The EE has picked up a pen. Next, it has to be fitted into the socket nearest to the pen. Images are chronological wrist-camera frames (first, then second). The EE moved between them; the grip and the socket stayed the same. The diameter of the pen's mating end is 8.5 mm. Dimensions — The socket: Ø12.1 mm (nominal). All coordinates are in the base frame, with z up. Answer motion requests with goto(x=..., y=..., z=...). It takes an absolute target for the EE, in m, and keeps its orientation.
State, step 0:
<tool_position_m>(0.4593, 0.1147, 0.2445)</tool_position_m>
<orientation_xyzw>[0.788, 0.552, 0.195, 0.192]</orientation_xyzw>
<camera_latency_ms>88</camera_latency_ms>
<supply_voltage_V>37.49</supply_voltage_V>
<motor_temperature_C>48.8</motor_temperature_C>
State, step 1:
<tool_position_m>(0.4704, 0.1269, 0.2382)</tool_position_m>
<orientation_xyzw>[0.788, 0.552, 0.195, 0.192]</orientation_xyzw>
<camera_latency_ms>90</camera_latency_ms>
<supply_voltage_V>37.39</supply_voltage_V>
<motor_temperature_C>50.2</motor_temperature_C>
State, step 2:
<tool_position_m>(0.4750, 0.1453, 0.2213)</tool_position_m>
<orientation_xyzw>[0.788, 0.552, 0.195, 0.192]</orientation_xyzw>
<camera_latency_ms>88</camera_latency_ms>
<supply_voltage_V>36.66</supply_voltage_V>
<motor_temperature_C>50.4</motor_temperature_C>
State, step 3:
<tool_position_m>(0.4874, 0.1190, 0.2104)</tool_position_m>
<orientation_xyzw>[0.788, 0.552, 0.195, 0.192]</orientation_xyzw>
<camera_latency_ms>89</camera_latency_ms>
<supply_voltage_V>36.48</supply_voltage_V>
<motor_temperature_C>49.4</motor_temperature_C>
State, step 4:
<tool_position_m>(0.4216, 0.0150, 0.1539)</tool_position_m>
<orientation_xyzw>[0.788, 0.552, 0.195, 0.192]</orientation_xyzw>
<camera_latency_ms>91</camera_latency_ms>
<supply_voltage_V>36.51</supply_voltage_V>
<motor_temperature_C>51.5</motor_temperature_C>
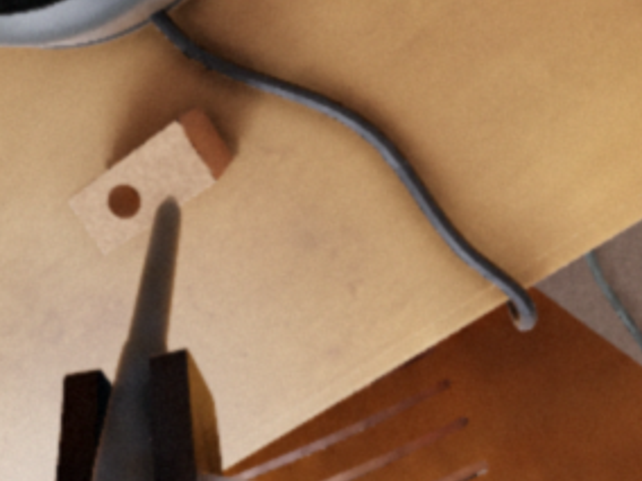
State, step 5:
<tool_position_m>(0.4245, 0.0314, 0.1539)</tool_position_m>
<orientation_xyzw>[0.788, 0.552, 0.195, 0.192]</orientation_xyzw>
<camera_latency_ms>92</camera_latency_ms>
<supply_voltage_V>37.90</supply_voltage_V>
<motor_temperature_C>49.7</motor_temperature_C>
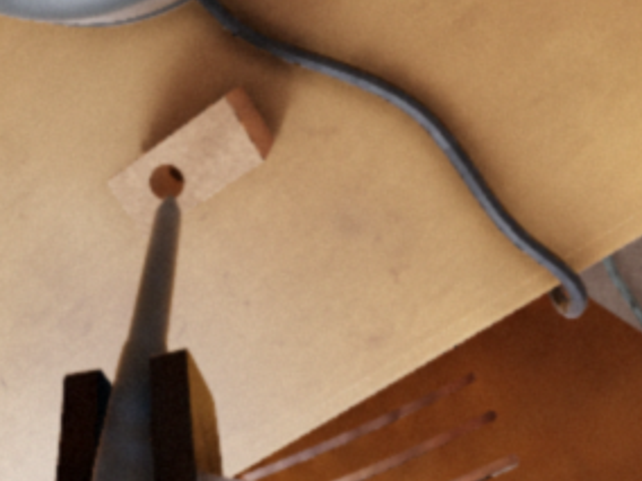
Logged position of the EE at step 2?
(0.4750, 0.1453, 0.2213)
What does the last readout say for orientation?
[0.788, 0.552, 0.195, 0.192]
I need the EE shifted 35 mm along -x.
goto(x=0.3895, y=0.0314, z=0.1539)
